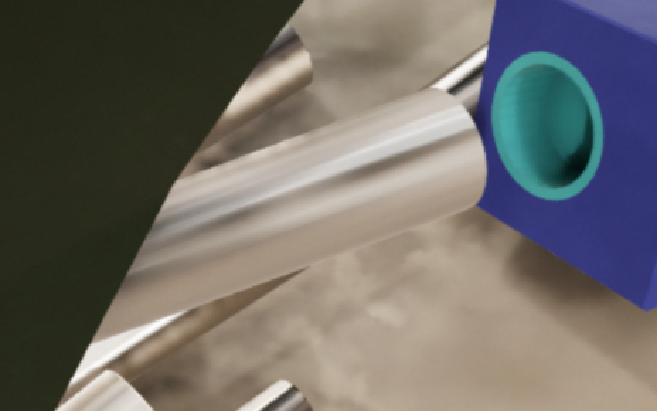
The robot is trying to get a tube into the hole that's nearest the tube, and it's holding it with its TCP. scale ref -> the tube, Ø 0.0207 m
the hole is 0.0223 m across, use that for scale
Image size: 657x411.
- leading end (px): [448, 149]
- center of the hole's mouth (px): [544, 127]
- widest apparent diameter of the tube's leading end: 127 px
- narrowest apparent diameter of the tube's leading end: 69 px
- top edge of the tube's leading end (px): [428, 88]
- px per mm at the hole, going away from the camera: 4.1
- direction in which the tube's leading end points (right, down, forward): [0.77, -0.37, 0.52]
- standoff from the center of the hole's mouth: 23.5 mm
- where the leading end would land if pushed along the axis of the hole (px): [542, 124]
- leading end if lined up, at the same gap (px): [450, 152]
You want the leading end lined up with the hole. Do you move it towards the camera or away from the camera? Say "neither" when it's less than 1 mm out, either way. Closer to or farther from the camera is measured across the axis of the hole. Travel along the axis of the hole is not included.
neither
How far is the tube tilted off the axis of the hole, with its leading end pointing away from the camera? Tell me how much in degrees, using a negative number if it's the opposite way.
-8
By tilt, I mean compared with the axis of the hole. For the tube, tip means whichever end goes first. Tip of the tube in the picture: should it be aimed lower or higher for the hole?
lower
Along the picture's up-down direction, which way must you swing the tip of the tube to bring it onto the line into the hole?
Downward
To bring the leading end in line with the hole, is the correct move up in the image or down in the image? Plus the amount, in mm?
down, 0.6 mm
